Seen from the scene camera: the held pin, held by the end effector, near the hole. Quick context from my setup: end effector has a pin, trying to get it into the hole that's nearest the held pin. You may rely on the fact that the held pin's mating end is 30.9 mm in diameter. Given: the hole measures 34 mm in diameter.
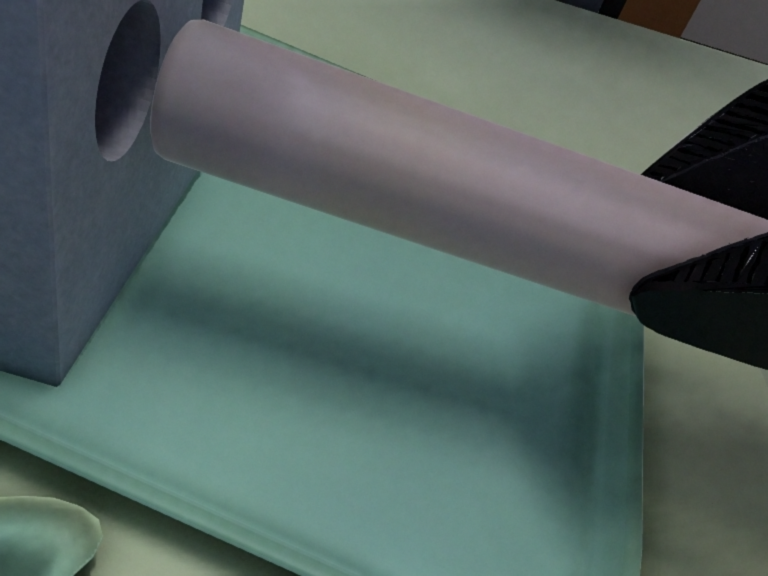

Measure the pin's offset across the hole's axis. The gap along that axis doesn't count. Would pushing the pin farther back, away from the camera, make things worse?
Yes
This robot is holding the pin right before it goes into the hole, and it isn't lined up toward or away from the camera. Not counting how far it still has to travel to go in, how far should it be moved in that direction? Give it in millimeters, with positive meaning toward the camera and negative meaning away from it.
+4.1 mm
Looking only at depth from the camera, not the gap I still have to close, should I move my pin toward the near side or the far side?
Toward the near side.
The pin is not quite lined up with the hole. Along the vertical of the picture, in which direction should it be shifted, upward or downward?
Downward
